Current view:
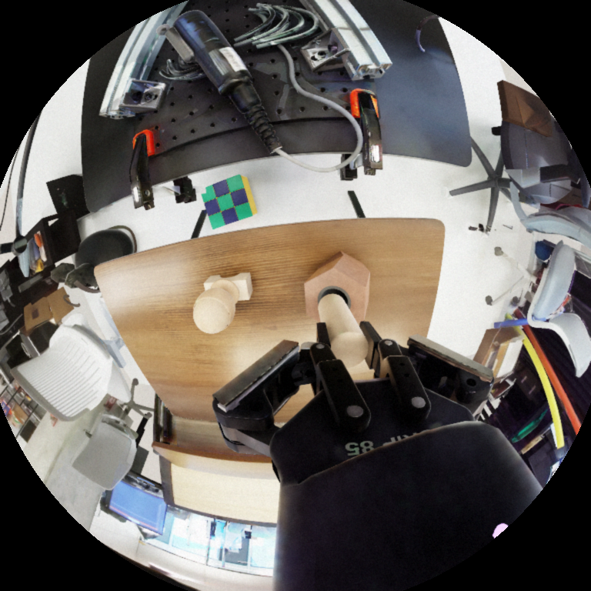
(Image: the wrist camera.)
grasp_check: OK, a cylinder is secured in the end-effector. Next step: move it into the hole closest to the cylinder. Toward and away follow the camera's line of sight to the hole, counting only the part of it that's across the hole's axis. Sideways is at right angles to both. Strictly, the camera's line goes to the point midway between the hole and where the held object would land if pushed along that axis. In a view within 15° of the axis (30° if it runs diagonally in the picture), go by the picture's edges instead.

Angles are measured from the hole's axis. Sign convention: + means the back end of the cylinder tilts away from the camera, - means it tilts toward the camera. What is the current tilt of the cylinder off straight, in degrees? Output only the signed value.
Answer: -16
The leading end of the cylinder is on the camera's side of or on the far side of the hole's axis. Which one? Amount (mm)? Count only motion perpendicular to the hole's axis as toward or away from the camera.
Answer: far side, 0.5 mm
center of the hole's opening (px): (334, 302)
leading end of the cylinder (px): (331, 306)
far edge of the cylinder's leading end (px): (326, 318)
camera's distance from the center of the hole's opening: 23.9 cm
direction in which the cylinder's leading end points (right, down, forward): [0.03, -0.29, 0.96]
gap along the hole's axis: 10.6 mm
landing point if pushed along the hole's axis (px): (334, 302)
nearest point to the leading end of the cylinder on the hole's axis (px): (331, 306)
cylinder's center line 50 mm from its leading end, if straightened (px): (317, 332)
